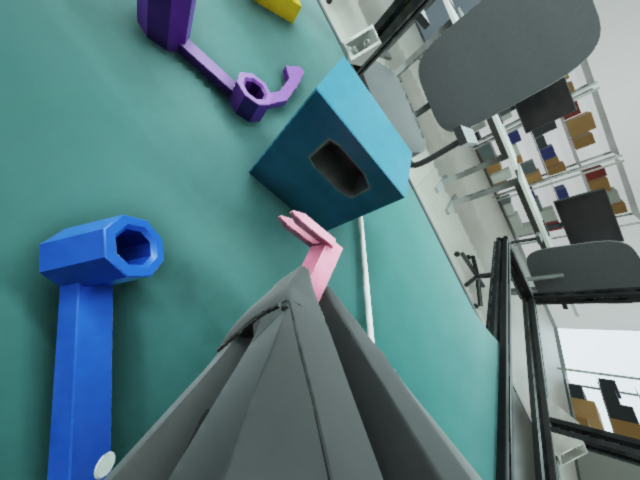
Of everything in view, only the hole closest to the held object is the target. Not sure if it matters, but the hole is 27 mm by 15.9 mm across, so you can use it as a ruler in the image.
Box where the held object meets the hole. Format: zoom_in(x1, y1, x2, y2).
zoom_in(220, 110, 460, 350)
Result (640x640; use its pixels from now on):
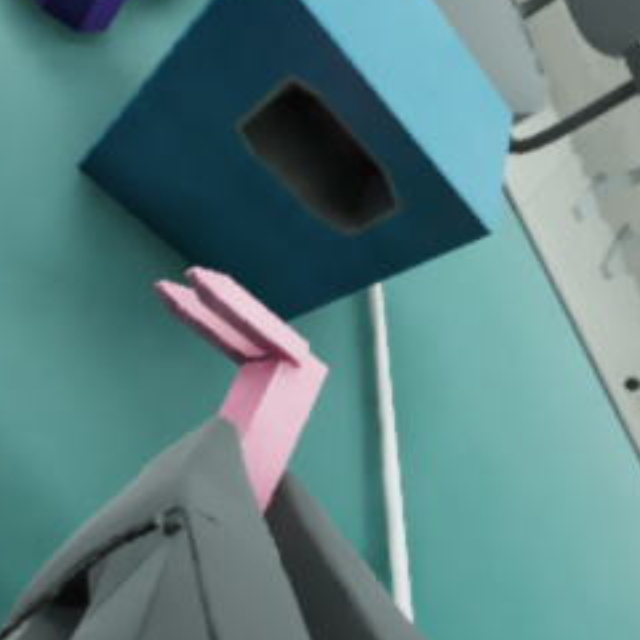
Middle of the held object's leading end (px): [247, 322]
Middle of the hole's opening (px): [321, 166]
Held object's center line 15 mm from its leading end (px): [198, 416]
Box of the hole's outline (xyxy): [245, 86, 395, 230]
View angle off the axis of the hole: 39°
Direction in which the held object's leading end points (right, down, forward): [0.42, -0.83, 0.38]
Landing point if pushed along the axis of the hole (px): [315, 174]
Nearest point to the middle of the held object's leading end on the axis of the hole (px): [254, 315]
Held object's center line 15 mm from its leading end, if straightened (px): [207, 412]

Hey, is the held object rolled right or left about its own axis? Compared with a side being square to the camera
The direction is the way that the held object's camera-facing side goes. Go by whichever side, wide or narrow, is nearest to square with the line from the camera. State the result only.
Right

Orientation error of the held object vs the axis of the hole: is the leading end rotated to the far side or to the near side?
Near side

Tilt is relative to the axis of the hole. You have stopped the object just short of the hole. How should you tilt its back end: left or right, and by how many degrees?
Right, 3°

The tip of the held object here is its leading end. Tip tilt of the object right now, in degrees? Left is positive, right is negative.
-3°

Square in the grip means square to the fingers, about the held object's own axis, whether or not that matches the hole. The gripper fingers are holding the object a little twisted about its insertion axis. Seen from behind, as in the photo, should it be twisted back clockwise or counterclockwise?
Counterclockwise

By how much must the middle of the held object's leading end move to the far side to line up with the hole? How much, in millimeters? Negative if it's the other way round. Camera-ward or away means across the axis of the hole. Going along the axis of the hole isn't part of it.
-2.1

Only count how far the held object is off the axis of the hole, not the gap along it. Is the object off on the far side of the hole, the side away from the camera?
Yes
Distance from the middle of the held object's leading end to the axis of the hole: 2.2 mm
